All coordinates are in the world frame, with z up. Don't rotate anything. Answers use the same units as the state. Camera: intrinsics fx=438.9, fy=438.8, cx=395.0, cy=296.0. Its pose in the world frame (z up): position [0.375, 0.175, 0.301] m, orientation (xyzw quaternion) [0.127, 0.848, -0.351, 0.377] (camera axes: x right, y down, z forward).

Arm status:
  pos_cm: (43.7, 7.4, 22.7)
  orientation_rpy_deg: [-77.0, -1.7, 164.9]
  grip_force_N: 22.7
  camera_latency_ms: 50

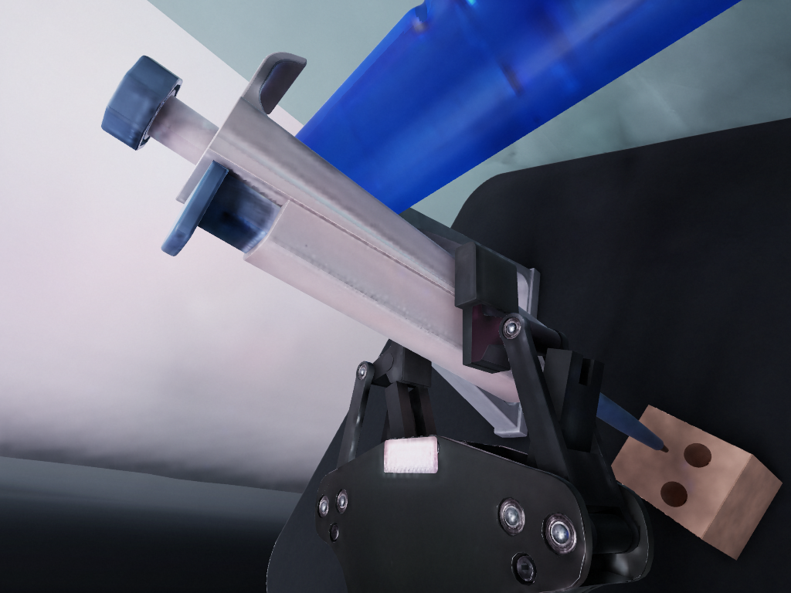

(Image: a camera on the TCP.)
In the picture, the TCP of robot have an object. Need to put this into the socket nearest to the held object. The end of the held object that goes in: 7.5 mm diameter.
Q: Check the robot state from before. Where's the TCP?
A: (43.7, 7.4, 22.7)
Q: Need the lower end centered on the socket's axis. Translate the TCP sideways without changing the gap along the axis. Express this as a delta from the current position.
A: (-0.5, -0.6, 0.0)
